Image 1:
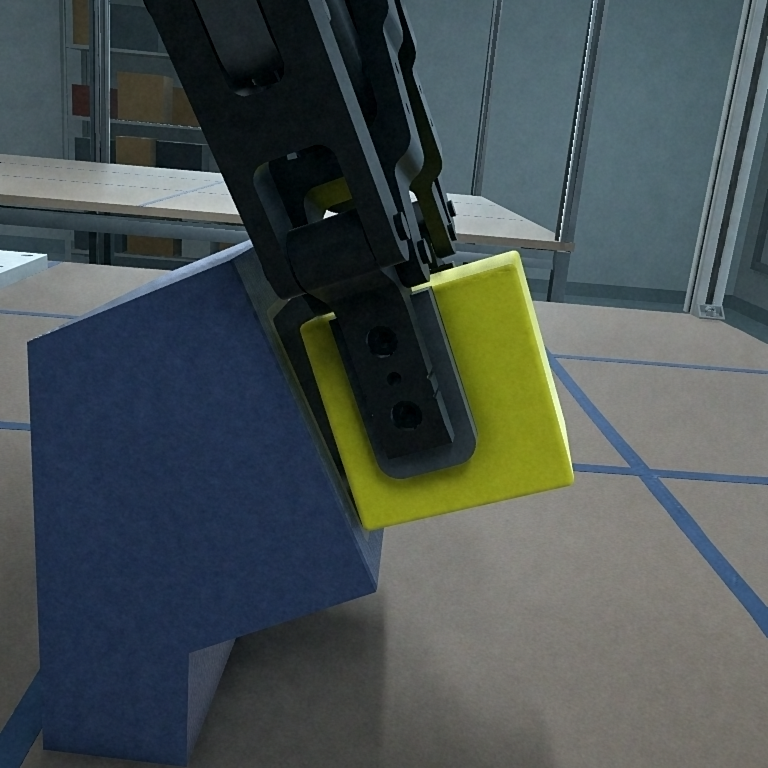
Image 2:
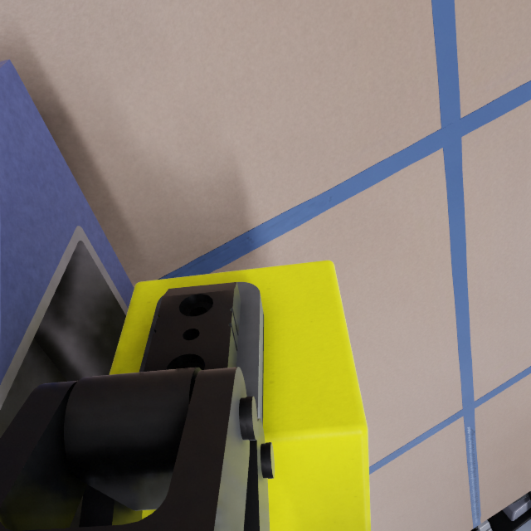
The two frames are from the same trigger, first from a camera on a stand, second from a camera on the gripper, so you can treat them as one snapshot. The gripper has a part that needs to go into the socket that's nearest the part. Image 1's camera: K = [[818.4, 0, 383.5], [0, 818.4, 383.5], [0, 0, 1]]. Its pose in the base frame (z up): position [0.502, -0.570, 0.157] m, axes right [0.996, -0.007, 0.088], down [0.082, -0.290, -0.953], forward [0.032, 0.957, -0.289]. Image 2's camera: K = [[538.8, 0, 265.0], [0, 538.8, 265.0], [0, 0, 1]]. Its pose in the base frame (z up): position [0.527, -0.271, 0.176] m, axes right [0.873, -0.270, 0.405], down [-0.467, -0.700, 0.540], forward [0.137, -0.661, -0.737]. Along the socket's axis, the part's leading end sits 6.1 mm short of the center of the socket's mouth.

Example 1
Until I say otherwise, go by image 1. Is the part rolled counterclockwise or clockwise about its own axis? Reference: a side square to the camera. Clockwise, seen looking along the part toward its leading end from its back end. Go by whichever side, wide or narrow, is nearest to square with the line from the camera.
counterclockwise
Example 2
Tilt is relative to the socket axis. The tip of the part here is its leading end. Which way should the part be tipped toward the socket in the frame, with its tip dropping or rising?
dropping
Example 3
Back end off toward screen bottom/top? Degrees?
Toward screen bottom, 5°
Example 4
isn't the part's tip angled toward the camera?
no
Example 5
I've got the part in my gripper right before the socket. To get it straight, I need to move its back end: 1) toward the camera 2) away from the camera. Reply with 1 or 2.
2
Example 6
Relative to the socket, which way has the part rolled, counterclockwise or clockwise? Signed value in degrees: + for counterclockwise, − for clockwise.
-6
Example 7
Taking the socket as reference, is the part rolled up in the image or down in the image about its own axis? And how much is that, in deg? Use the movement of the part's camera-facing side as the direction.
6° up
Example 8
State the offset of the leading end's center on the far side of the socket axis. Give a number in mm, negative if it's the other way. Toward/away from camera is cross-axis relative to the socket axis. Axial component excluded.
-9.8
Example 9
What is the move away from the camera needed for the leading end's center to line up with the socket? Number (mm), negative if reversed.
9.8
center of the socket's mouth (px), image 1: [332, 395]
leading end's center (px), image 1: [353, 405]
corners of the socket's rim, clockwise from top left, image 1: [306, 281], [377, 450], [364, 531], [272, 319]
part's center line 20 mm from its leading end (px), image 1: [428, 386]
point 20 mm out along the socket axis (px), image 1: [402, 369]
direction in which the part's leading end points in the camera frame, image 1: [-0.94, 0.25, 0.22]
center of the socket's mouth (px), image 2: [98, 411]
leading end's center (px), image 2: [143, 426]
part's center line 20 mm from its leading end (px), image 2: [227, 418]
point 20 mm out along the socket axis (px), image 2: [183, 402]
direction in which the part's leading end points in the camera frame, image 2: [-0.99, 0.12, 0.06]
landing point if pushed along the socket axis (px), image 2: [119, 428]
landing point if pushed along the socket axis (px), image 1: [331, 413]
